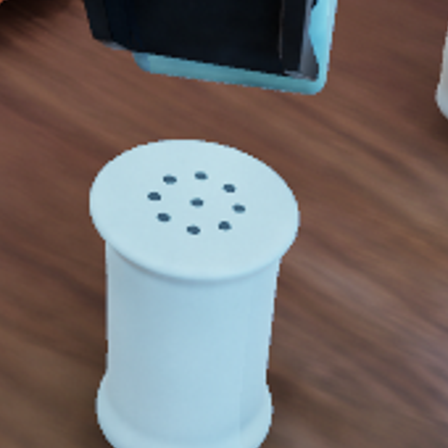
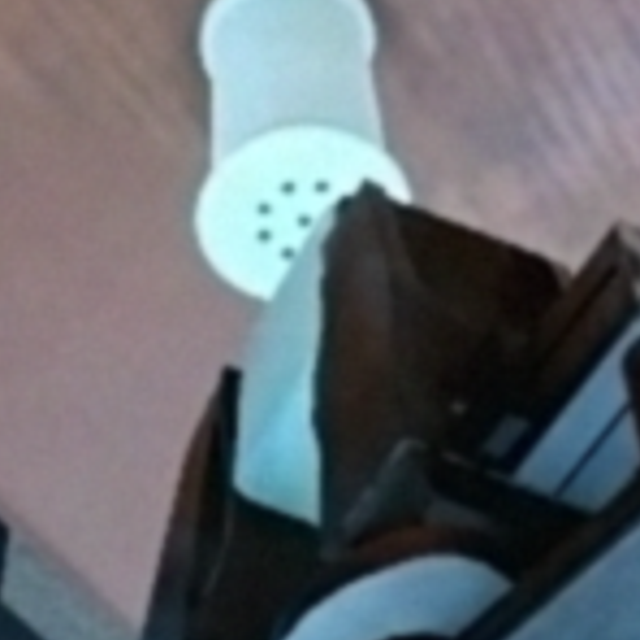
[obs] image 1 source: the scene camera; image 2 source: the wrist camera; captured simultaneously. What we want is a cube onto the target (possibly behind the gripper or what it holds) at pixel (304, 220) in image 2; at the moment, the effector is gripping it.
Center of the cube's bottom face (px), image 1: (240, 33)
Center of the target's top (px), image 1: (197, 202)
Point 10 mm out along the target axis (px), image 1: (199, 150)
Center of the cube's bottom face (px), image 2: (376, 304)
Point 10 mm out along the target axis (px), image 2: (309, 268)
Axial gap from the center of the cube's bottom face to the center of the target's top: 24.9 mm
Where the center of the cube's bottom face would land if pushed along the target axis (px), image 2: (357, 179)
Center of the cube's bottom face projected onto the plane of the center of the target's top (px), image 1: (230, 168)

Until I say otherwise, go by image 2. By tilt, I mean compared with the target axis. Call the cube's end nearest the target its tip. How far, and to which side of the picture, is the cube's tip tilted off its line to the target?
5° to the right

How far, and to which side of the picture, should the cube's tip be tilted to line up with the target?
5° to the left

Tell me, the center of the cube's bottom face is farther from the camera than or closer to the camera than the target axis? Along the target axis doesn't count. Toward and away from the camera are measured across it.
Closer
